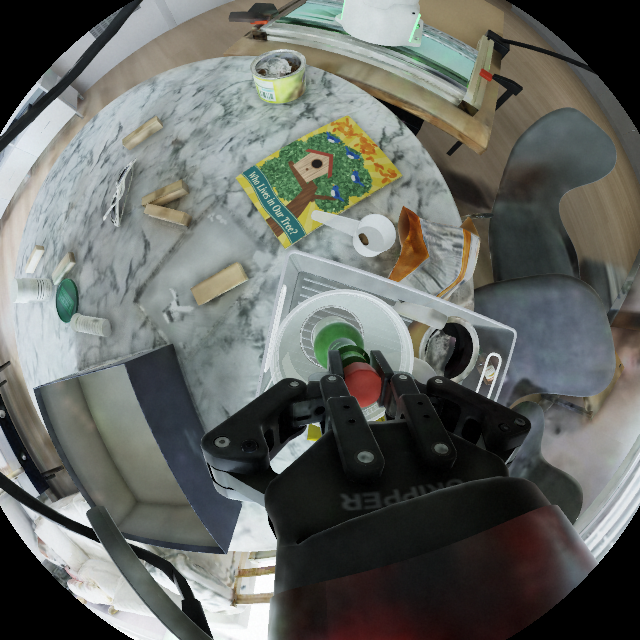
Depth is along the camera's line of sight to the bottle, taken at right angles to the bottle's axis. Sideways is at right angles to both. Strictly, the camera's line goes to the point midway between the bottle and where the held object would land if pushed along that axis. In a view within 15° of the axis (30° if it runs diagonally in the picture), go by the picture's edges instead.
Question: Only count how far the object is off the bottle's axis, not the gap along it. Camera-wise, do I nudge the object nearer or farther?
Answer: nearer
